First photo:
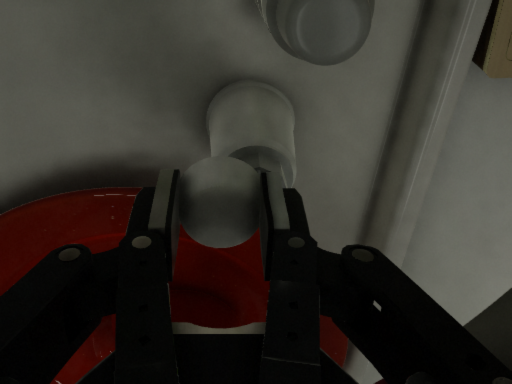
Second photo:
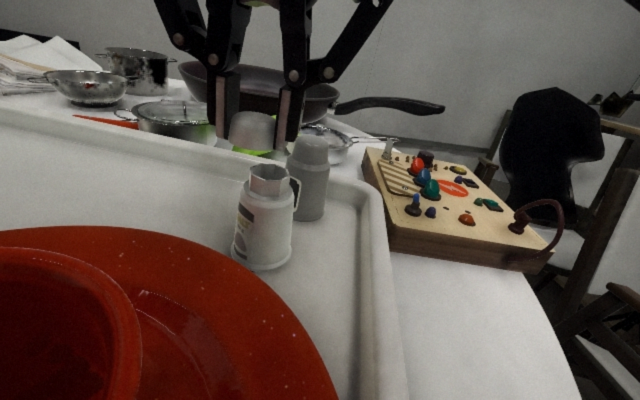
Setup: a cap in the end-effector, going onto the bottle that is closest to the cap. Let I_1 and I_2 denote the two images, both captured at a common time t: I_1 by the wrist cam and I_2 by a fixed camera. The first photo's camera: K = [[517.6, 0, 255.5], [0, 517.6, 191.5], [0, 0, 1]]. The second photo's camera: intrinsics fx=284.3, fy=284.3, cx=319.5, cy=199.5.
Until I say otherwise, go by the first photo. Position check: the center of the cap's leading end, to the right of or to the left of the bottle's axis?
Left
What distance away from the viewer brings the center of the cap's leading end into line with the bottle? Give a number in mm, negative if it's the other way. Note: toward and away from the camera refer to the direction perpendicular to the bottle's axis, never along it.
11
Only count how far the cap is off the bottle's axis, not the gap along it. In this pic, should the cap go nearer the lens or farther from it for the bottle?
Farther
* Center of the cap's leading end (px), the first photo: (221, 194)
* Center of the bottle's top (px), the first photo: (256, 194)
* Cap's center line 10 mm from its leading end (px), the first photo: (221, 210)
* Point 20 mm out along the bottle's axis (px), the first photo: (259, 225)
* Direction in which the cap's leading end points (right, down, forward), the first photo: [-0.05, -0.54, 0.84]
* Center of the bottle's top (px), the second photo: (270, 171)
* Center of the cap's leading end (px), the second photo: (254, 141)
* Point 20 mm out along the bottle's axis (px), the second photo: (273, 142)
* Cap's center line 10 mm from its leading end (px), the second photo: (255, 126)
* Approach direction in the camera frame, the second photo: [-0.18, 0.85, 0.50]
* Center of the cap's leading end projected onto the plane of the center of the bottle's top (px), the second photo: (252, 161)
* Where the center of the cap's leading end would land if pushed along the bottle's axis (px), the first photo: (221, 173)
